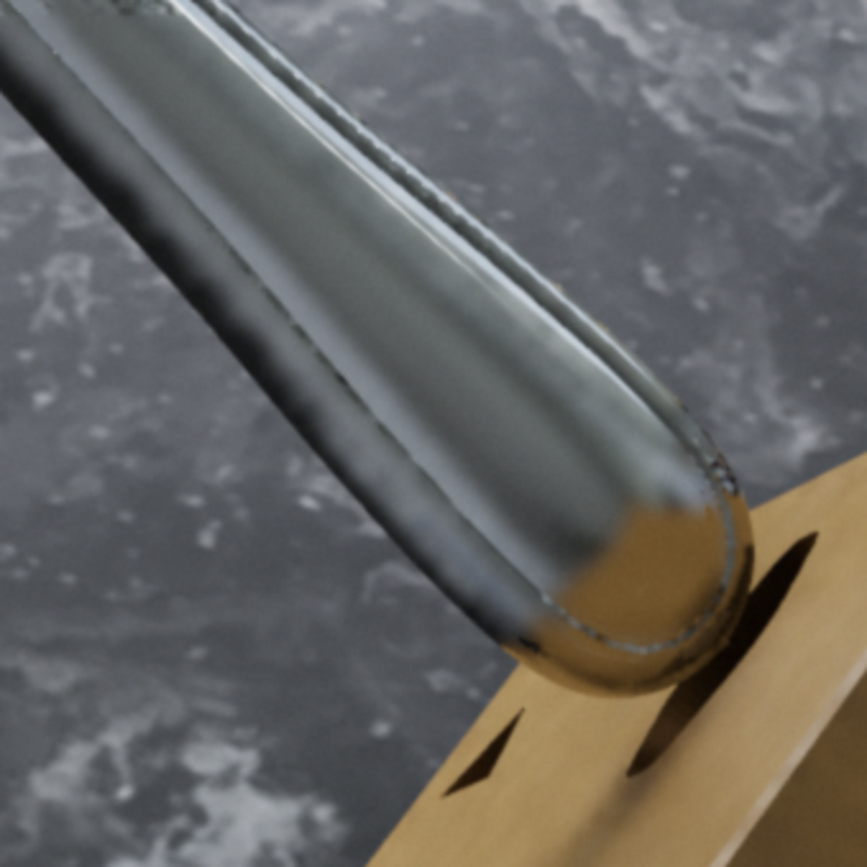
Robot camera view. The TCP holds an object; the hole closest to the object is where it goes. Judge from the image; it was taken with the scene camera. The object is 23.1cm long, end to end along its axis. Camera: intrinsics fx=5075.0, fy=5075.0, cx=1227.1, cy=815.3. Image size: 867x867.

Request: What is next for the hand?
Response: Tilt the object's rear end 3 degrees down in the image and 4 degrees farther from the camera, pivoting on its leading end. Then push it straight in.
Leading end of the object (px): [716, 647]
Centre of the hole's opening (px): [723, 652]
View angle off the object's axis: 74 degrees
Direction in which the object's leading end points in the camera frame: [0.65, 0.67, 0.36]
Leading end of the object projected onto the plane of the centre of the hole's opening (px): [723, 653]
